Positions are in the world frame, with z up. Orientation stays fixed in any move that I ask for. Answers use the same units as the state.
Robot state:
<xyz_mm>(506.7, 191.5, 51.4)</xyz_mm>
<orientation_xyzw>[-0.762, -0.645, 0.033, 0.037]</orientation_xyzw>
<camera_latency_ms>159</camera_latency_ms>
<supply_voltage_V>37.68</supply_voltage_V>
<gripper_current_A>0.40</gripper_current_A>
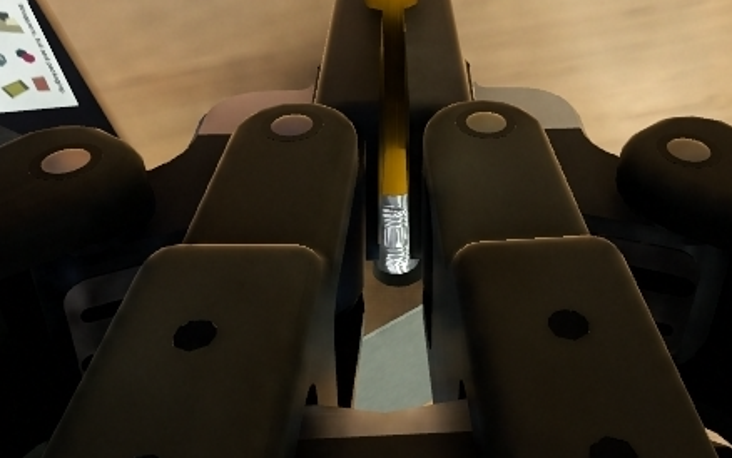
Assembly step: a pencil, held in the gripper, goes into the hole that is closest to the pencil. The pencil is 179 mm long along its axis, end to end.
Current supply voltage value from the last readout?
37.68 V

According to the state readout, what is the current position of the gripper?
(506.7, 191.5, 51.4)

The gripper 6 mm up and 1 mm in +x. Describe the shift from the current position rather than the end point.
(1.0, 0.0, 6.0)
